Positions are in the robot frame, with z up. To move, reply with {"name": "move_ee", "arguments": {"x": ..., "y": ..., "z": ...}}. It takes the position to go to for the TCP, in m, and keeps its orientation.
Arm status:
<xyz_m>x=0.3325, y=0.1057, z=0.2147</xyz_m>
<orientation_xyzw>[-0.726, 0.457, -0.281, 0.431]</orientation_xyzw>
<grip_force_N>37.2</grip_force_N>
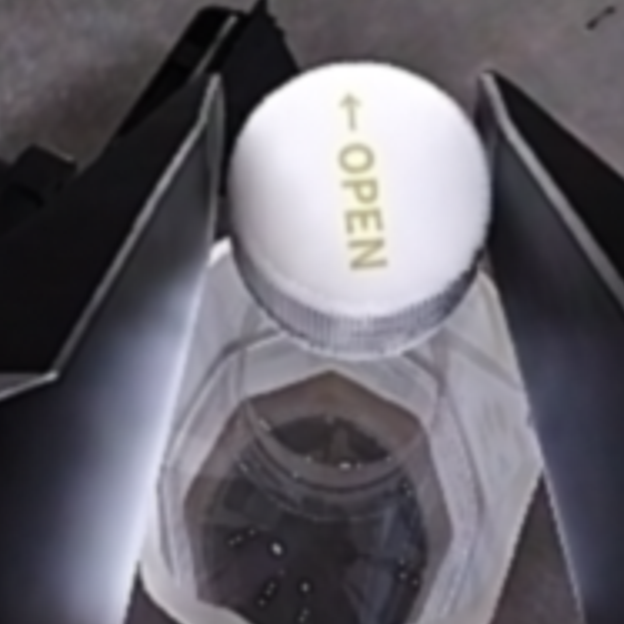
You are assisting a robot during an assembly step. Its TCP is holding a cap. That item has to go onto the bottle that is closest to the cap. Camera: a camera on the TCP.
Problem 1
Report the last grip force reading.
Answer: 37.2 N
